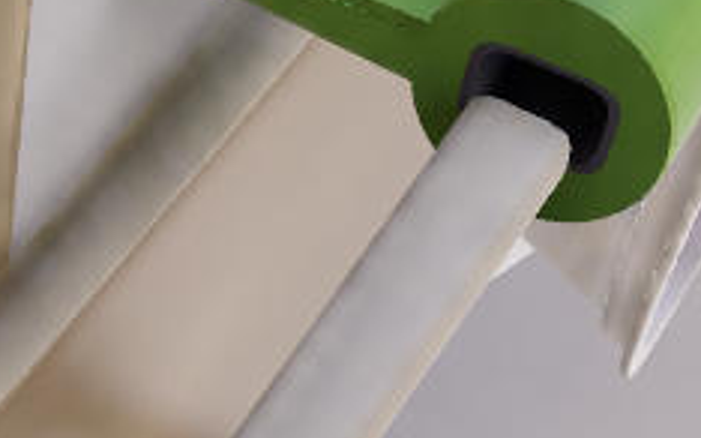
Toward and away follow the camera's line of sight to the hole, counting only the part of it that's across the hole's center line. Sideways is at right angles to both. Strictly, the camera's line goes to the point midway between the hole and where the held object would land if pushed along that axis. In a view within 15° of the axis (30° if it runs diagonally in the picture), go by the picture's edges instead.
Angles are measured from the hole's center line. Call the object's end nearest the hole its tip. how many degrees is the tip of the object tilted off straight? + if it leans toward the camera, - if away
+11.9°
